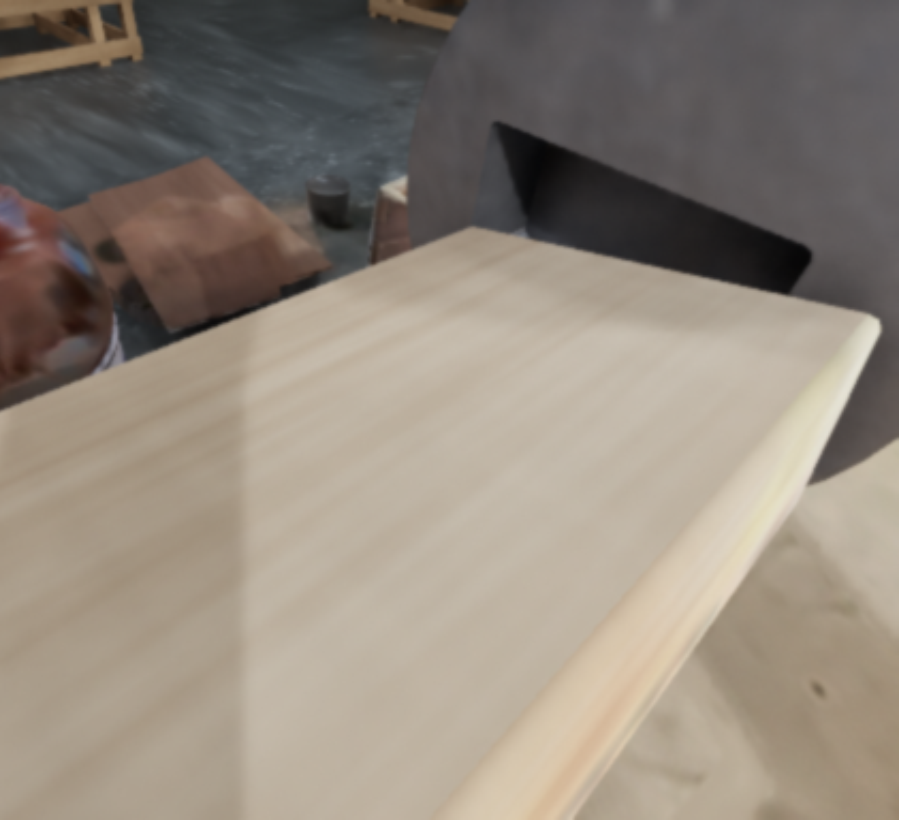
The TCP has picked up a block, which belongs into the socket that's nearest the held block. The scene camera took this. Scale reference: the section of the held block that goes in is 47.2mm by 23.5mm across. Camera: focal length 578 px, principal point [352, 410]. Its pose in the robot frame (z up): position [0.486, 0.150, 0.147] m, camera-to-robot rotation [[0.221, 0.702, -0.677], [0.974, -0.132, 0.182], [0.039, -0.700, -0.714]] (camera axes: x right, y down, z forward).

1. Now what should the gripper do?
Swing the block's back end 4° to the far side, pivoting on its leading end. Turn it 13° clockwise, as seen from its back end. Move the block 12.1 mm toward the top of the picture and 6.8 mm to the far side. Then slide it straight in.
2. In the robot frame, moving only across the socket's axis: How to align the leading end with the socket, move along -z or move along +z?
+z
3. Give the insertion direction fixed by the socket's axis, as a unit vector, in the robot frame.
[-0.44, 0.90, 0.00]
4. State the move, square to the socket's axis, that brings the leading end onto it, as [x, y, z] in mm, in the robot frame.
[-12.5, -6.1, 0.9]
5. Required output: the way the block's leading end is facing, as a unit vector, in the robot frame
[-0.48, 0.88, -0.05]
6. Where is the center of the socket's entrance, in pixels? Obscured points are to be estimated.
[596, 256]
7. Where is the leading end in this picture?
[615, 347]
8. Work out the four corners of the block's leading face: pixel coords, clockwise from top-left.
[471, 222], [890, 313], [797, 505], [465, 365]
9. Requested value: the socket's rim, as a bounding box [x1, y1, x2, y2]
[463, 118, 818, 407]
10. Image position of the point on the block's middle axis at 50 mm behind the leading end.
[303, 566]
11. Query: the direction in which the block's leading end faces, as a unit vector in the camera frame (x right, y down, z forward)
[0.75, -0.42, 0.52]
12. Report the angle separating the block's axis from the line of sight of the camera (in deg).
35°
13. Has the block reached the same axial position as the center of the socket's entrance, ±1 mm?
no
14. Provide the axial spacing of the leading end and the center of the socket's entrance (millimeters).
15.7 mm
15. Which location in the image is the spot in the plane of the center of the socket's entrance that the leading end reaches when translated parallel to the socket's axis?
[678, 304]
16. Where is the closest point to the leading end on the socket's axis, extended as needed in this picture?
[530, 291]
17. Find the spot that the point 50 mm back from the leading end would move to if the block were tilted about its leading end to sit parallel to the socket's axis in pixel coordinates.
[289, 563]
